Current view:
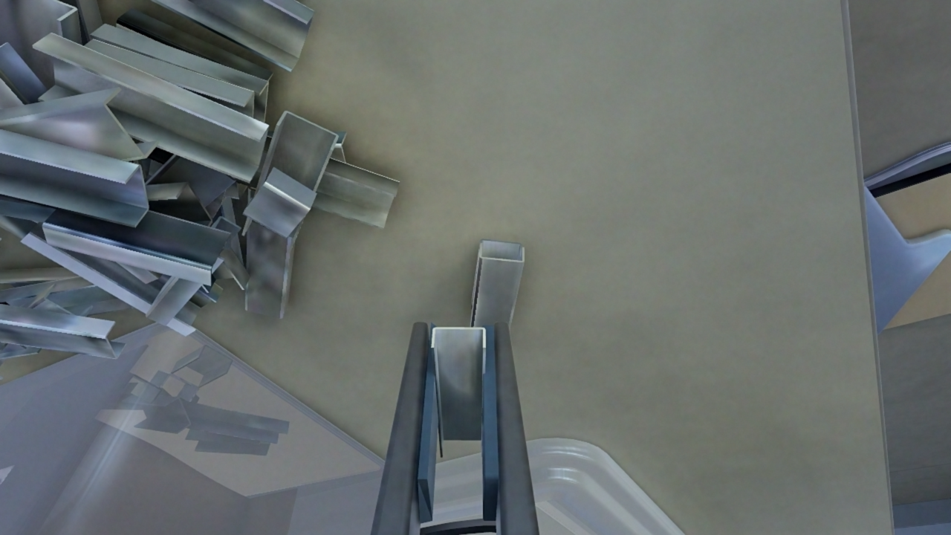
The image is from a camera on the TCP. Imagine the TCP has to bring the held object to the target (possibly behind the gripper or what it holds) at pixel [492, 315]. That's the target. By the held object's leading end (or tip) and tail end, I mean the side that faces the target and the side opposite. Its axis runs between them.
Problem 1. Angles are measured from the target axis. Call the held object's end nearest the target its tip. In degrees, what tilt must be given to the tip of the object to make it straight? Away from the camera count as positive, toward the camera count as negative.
-4°
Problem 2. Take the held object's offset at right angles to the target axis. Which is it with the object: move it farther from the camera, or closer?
Move it farther from the camera, 1.6 mm.
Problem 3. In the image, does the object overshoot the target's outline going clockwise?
No.
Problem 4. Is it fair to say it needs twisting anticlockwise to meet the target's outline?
No
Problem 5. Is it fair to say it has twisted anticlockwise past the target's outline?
Yes
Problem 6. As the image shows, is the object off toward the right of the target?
No
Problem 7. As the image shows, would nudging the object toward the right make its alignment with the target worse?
No
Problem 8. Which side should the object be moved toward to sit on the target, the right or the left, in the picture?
right
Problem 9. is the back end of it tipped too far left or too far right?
right
